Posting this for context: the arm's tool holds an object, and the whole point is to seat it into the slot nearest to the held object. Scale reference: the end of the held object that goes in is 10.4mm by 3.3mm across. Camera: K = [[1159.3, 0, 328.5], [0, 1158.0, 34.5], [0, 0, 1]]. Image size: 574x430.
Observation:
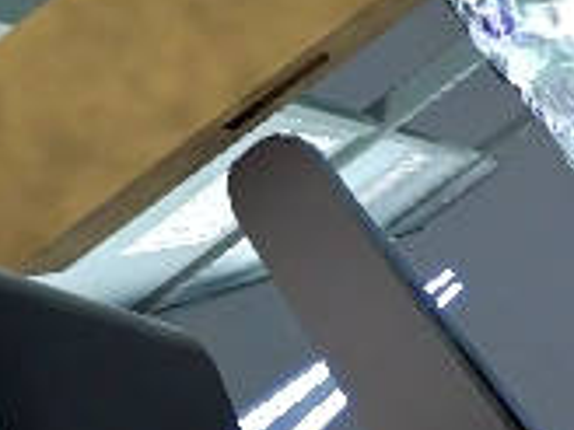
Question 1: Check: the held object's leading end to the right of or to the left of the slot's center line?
left

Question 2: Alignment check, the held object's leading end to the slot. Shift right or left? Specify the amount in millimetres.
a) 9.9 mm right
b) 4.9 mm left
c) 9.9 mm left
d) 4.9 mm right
d

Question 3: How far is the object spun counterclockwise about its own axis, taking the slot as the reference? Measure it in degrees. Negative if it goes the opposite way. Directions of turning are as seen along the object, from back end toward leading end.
20

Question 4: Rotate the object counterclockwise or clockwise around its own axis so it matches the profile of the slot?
clockwise

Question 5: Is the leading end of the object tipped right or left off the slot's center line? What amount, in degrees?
0°

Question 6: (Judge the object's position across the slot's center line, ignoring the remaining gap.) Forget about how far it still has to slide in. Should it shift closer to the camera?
Yes

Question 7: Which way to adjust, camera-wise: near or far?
Near.

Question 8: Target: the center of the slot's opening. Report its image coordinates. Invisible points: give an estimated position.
(277, 92)

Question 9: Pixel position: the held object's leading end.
(253, 148)

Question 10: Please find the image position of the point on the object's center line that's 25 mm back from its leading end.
(411, 374)

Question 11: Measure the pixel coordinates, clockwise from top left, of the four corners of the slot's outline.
(221, 127), (324, 50), (331, 57), (233, 131)

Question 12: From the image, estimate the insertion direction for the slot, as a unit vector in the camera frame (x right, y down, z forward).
[-0.58, -0.78, 0.22]

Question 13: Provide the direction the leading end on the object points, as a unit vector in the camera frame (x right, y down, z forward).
[-0.58, -0.78, 0.23]

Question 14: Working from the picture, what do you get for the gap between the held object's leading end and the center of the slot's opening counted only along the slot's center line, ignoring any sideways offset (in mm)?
2.5 mm

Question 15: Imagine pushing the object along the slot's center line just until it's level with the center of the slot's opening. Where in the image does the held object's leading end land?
(238, 127)

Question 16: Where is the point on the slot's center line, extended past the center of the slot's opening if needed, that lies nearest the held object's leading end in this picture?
(293, 113)
